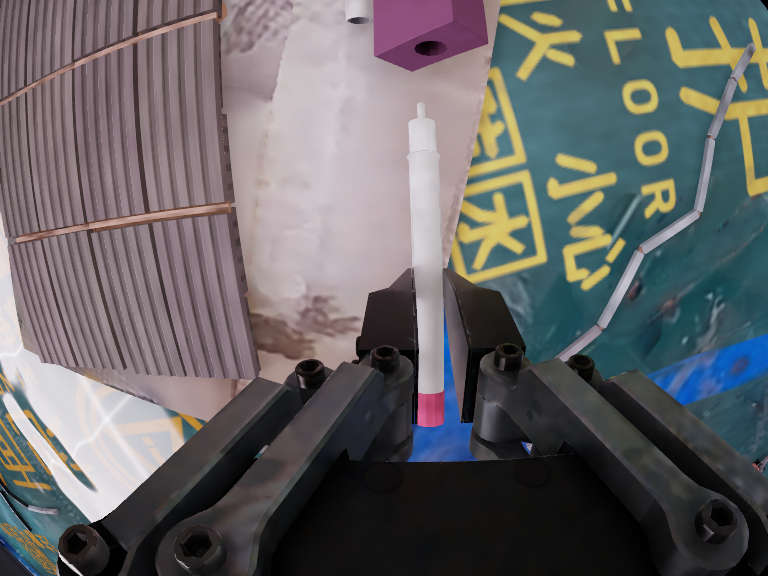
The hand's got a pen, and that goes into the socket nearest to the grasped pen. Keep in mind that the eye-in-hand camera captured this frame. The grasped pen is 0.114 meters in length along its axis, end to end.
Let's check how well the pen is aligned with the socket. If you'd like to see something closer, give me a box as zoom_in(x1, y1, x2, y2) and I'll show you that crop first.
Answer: zoom_in(310, 10, 540, 240)
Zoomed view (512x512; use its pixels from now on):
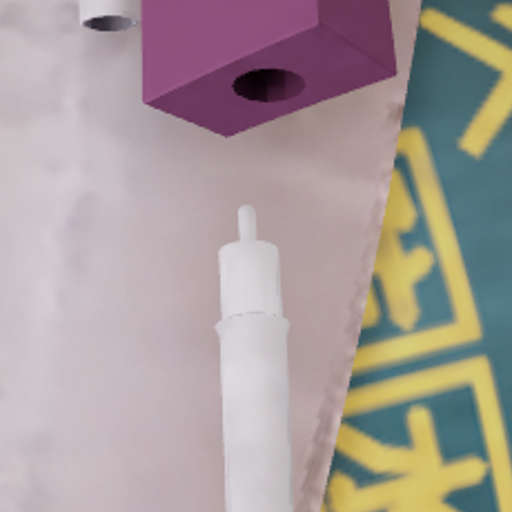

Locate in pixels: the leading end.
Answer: (246, 205)

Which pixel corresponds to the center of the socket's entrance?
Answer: (268, 85)

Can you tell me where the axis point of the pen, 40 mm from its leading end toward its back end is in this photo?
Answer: (257, 442)

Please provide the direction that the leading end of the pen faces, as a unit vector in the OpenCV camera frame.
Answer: [-0.03, -1.00, -0.01]

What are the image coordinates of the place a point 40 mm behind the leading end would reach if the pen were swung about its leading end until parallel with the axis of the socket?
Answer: (253, 445)

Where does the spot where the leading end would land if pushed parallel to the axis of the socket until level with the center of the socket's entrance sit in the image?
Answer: (240, 78)

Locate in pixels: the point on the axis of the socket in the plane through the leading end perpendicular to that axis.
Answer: (275, 210)

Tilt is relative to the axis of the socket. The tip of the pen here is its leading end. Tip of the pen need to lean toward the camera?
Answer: Yes

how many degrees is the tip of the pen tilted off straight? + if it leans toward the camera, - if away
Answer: -4.4°

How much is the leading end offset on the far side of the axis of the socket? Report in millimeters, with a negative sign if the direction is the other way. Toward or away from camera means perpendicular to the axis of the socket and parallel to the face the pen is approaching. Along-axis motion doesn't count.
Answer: -3

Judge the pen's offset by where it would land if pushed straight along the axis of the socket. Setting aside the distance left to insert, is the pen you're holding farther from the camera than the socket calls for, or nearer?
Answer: Nearer

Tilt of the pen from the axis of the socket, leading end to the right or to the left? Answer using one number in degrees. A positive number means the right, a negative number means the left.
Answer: -1.0

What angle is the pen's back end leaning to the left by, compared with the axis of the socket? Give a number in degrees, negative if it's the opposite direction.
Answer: -1.0

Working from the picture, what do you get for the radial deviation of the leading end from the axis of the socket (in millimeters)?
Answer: 6 mm
